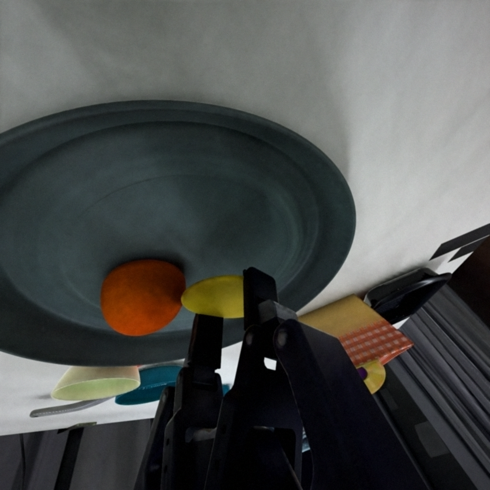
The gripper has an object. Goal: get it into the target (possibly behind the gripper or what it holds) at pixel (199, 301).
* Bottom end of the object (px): (233, 297)
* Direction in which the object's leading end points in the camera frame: [-0.12, -0.76, 0.63]
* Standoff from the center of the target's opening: 10 mm
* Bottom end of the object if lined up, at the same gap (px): (201, 313)
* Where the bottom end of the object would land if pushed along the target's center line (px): (229, 285)
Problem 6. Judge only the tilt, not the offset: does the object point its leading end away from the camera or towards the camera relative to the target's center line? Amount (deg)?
3 degrees towards
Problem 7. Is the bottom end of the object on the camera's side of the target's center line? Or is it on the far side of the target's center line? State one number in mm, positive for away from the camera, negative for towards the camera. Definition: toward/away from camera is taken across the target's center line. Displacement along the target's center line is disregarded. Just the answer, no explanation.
-12
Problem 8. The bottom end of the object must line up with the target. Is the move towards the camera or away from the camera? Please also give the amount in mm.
12 mm away
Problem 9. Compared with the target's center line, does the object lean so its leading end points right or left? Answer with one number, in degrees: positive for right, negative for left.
9
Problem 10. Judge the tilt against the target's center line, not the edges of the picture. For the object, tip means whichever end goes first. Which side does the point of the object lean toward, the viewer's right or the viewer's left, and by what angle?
The viewer's right, 9°
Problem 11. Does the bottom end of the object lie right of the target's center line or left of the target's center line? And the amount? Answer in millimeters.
24 mm right
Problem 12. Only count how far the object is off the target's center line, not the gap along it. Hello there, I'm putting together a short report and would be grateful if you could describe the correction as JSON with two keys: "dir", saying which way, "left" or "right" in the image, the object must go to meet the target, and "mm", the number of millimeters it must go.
{"dir": "left", "mm": 24}
